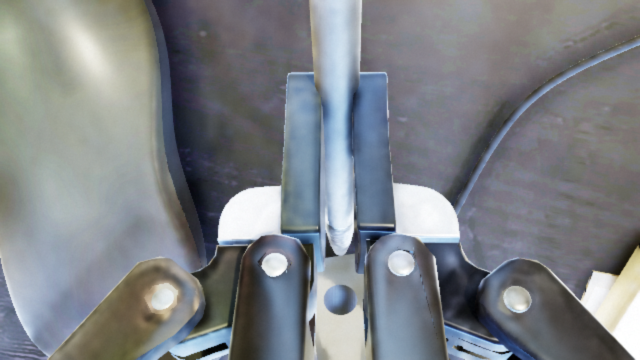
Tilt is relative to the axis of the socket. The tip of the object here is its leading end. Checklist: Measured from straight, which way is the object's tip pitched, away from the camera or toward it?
The tip is pitched 5° away from the camera.
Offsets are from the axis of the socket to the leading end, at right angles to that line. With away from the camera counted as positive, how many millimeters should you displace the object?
-5 mm
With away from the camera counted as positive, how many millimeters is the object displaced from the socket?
5 mm
